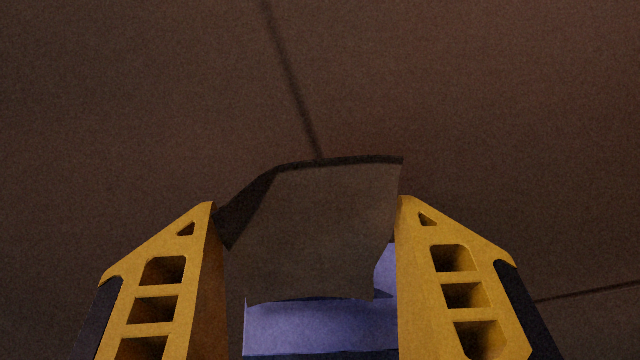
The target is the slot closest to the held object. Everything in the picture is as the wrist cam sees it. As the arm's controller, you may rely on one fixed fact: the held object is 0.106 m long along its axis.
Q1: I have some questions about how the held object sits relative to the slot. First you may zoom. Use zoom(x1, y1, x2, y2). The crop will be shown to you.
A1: zoom(200, 60, 500, 360)
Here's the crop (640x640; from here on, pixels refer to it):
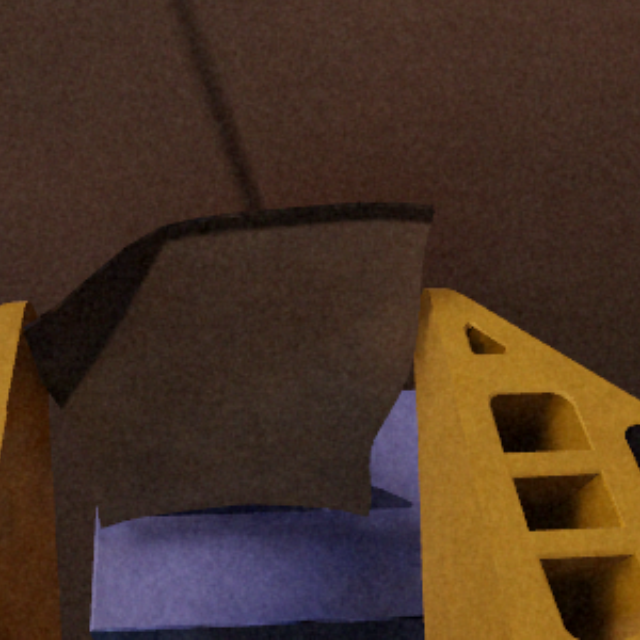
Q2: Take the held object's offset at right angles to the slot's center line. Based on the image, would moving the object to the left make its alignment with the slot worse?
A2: Yes
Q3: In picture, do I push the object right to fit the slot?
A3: Yes
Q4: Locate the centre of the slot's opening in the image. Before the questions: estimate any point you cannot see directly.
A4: (281, 497)
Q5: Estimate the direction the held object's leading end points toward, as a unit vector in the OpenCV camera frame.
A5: [-0.03, 0.57, 0.82]
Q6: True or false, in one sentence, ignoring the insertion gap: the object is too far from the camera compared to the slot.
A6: False, it is not too far from the camera.
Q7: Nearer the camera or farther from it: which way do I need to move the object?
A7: Farther from it.
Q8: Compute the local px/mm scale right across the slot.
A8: 4.5
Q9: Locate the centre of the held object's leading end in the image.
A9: (234, 513)
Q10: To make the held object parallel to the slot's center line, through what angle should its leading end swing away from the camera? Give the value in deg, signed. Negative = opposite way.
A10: -0.3
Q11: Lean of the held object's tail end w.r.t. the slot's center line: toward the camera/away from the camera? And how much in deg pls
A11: Toward, 0.3°
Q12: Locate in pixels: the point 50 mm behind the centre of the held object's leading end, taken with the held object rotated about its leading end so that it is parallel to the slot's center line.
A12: (241, 410)
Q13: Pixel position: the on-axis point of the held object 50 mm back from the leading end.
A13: (237, 411)
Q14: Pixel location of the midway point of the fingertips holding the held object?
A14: (229, 311)
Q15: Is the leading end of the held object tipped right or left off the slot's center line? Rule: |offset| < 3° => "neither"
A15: neither
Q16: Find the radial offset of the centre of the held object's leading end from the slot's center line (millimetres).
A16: 12.0 mm
